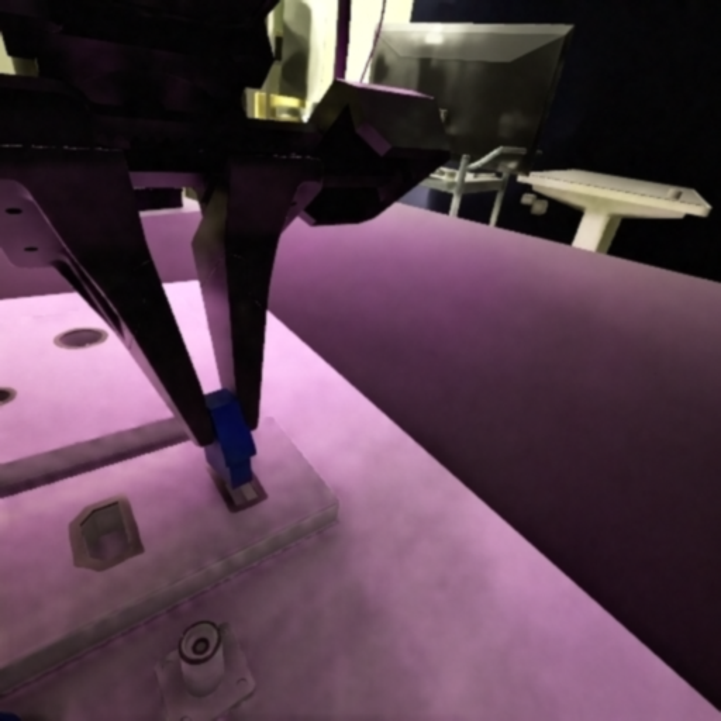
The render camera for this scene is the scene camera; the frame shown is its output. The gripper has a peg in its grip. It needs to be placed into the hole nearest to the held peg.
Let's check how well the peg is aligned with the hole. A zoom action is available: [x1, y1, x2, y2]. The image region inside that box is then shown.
[110, 350, 320, 560]
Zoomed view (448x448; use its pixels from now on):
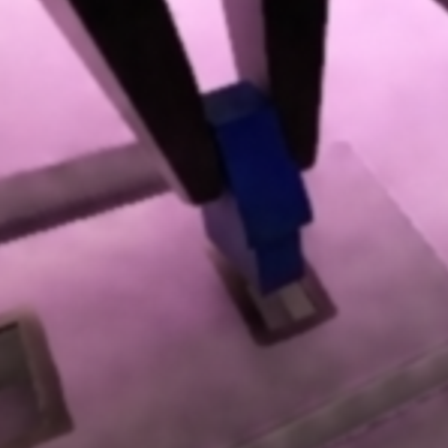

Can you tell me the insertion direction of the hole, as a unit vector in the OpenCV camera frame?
[-0.13, 0.86, 0.50]

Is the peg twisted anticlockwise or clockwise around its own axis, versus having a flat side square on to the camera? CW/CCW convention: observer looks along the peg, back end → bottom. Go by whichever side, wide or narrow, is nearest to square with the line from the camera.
Anticlockwise

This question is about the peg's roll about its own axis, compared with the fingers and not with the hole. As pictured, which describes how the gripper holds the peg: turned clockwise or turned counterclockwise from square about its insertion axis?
It's held turned counterclockwise from square.

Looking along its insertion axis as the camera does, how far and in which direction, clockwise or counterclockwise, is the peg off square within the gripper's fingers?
It's 7.5° counterclockwise off square in the fingers.

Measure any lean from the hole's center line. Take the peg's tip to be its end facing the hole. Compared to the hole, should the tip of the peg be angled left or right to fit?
Left.

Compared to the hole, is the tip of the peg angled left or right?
Right.

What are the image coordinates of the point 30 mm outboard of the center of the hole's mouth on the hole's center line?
(263, 118)

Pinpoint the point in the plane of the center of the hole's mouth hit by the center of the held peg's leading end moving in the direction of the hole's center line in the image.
(255, 283)

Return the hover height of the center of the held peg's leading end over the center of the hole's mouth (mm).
5.7

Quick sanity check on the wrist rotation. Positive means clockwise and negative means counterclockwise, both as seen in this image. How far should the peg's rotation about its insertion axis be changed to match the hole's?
5.8°

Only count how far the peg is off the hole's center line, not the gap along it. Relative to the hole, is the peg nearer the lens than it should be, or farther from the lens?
Nearer

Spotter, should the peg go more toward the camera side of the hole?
No

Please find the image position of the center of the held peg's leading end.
(254, 256)

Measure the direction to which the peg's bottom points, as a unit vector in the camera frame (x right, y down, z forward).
[-0.01, 0.92, 0.40]

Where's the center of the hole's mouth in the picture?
(268, 276)

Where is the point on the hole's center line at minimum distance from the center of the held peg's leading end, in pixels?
(268, 249)

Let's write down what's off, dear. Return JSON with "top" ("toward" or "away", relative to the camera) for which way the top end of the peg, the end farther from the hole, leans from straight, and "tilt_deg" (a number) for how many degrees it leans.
{"top": "away", "tilt_deg": 8.5}
